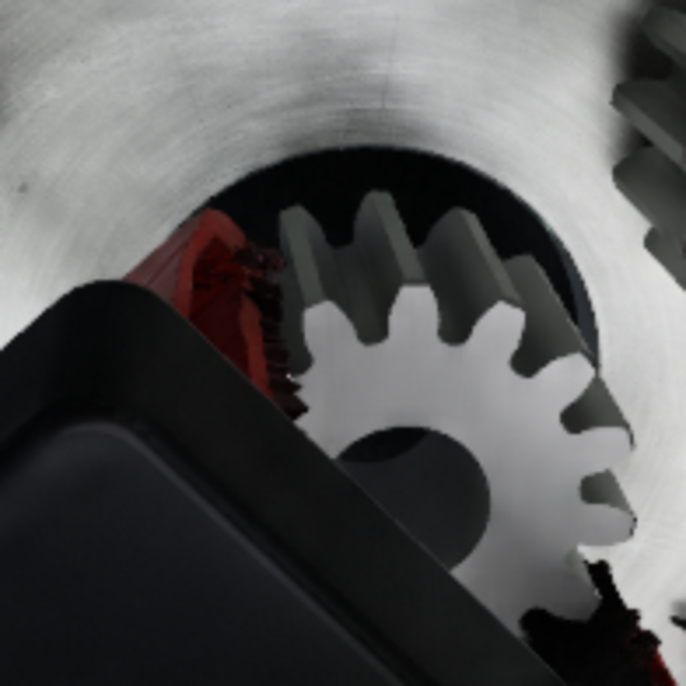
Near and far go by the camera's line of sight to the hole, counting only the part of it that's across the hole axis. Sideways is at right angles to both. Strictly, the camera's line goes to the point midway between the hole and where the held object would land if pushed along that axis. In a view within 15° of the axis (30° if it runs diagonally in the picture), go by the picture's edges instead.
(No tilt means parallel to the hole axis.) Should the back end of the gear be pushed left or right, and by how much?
Right, 2°
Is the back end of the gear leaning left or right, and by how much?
Left, 2°
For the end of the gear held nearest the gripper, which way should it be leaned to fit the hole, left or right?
right
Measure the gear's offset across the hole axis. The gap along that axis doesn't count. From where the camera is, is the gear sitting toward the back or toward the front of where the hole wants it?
front
